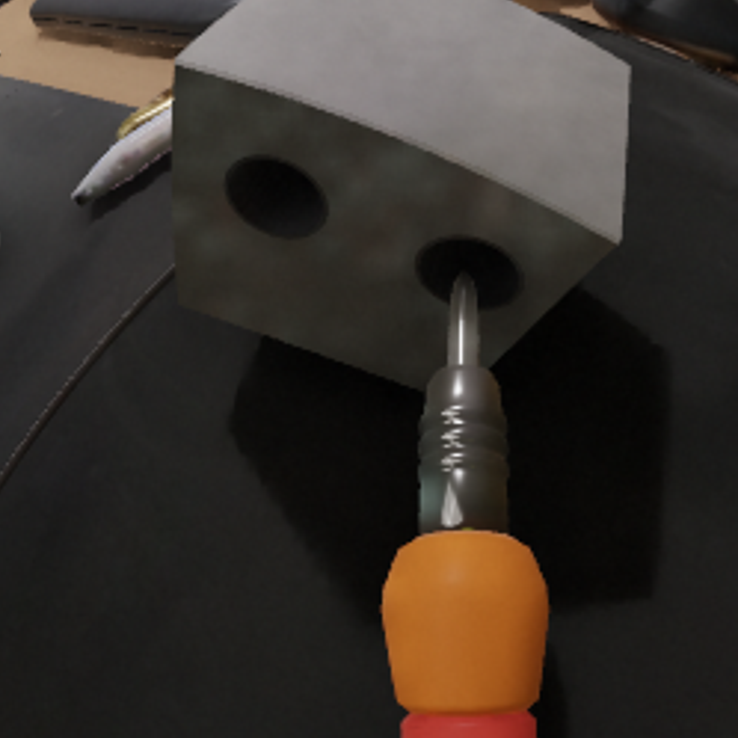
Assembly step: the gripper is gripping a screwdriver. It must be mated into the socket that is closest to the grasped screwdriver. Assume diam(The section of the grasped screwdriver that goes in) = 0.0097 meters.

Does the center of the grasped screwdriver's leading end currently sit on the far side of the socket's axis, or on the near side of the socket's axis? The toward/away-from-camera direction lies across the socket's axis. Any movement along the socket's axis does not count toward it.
near side

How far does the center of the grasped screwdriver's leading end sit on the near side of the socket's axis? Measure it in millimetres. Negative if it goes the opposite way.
2

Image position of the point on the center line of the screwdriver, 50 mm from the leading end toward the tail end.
(467, 690)

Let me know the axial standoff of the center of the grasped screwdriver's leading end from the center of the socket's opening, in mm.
2 mm

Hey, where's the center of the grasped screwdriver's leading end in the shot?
(464, 272)

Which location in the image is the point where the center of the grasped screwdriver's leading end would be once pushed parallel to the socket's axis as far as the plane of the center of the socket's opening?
(466, 263)

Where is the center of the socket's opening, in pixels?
(468, 275)

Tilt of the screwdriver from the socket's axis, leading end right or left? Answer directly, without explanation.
left

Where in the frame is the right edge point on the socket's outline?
(518, 289)

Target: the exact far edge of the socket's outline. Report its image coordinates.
(460, 305)
